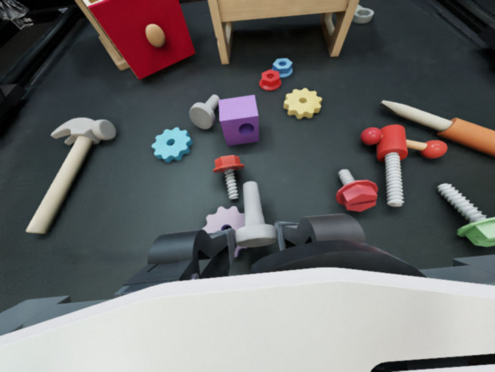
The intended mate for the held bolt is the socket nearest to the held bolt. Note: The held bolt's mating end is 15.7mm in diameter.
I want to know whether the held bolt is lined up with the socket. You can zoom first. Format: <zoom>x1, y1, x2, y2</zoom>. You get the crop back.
<zoom>170, 70, 340, 240</zoom>
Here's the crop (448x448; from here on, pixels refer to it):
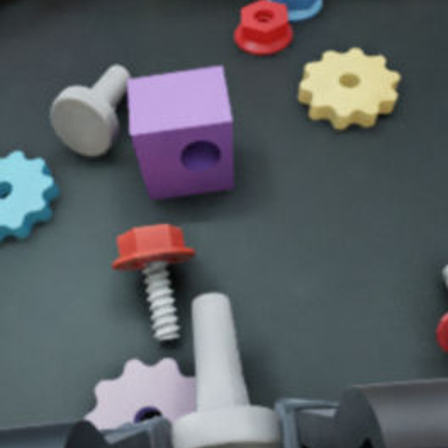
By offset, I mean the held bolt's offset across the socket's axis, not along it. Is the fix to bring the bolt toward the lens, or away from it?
Away from the lens, 4 mm.
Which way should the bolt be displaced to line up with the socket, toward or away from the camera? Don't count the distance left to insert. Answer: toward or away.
away
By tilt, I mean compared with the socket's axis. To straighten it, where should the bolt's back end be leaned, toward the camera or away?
It should be leaned away from the camera.
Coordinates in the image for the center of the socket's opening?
[200, 156]
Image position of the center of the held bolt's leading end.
[210, 303]
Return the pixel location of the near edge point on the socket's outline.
[198, 140]
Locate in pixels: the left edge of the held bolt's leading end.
[191, 305]
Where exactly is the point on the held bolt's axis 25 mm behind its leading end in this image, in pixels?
[217, 364]
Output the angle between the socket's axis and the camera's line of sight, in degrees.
45.9
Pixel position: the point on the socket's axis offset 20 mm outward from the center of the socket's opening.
[205, 190]
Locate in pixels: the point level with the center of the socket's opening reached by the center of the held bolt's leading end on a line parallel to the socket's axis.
[191, 150]
